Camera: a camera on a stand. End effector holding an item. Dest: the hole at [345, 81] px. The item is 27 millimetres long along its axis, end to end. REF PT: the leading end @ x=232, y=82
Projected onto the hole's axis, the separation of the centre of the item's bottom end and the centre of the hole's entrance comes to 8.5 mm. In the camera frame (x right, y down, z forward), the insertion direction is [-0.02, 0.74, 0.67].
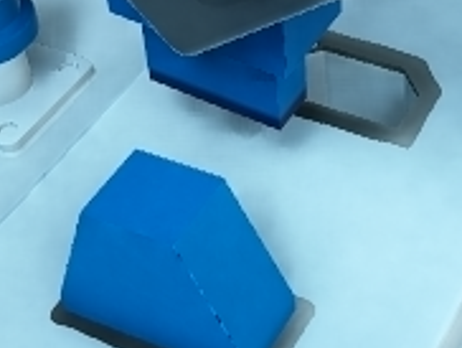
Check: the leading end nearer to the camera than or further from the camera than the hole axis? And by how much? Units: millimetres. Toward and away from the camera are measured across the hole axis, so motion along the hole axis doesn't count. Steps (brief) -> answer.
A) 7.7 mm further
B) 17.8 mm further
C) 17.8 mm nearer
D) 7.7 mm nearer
Leading end at x=232, y=82, hole at x=345, y=81
Gap along the axis ≈ 8.5 mm
Pushed straight in, it lands at x=241, y=137
Its miss has a component of 44.2 px nearer to the camera
Scale that way ≈ 5.77 px/mm
Offset = 44.2 / 5.77 = 7.7 mm
Answer: D

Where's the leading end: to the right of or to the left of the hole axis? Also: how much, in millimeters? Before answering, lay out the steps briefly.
Leading end at x=232, y=82, hole at x=345, y=81
Gap along the axis ≈ 8.5 mm
Pushed straight in, it lands at x=241, y=137
Its miss has a component of 109.4 px to the left
Scale that way ≈ 8.51 px/mm
Offset = 109.4 / 8.51 = 12.9 mm
Answer: left, 12.9 mm

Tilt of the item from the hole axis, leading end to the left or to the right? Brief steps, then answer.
Leading end at x=232, y=82
10 mm back along its center line: x=226, y=14
If it were straight, that would be at x=221, y=12
The difference has a component of 5.0 px to the right
At about 9.71 px/mm, that's 5.0 / 9.71 = 0.5 mm
Its upper end leans asin(0.5 / 10) = 3° that way, so its leading end points to the left
Answer: left

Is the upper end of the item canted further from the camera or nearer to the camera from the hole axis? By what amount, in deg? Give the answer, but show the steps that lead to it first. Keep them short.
If it were straight, the item would be seen about 48° from end-on
It's seen about 46° from end-on
Its upper end leans 48 - 46 = 2° nearer to the camera, so its leading end points further from the camera
Answer: nearer, 2 degrees

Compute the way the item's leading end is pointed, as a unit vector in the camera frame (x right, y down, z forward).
[-0.08, 0.71, 0.70]

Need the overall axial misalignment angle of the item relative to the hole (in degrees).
4 degrees
